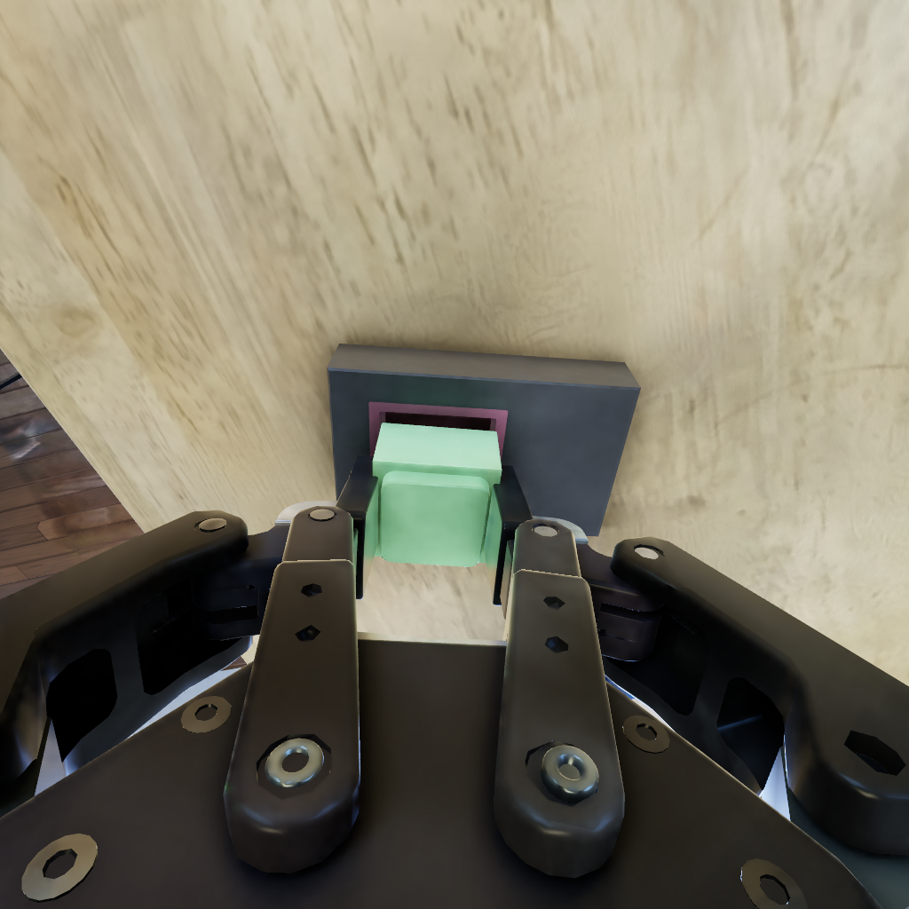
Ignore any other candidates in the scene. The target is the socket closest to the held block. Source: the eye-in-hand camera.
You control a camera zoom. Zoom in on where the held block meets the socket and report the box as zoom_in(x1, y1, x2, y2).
zoom_in(340, 340, 540, 540)
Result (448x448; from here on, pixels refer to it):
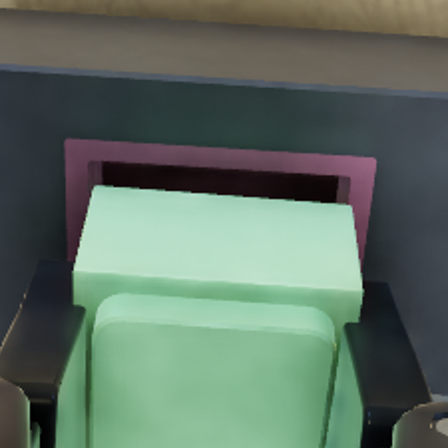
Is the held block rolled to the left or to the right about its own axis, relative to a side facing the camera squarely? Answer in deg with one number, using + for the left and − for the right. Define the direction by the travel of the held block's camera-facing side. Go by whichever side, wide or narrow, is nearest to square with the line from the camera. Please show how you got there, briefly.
Across its leading end, its midline runs from [91, 291] to [336, 308]
Square to the camera, that would run from [91, 294] to [336, 306]
So it's rolled about 1° to the right
So: -1
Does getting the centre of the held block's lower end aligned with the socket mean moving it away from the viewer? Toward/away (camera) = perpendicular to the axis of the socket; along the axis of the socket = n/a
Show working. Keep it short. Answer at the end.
Leading end at [214, 300], socket at [214, 276]
Gap along the axis ≈ 2.9 mm
Pushed straight in, it lands at [215, 287]
Its miss has a component of 10.7 px away from the viewer
Scale that way ≈ 6.31 px/mm
Offset = 10.7 / 6.31 = 1.7 mm
So: no
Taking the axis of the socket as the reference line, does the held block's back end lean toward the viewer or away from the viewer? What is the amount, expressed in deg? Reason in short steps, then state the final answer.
If it were straight, the held block would be seen about 35° from end-on
It's seen about 35° from end-on
Its back end leans 35 - 35 = 0°
So: 0 deg
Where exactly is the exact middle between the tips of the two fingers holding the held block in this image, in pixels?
[211, 346]
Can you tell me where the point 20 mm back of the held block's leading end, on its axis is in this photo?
[209, 399]
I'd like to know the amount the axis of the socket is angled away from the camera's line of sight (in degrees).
34 deg
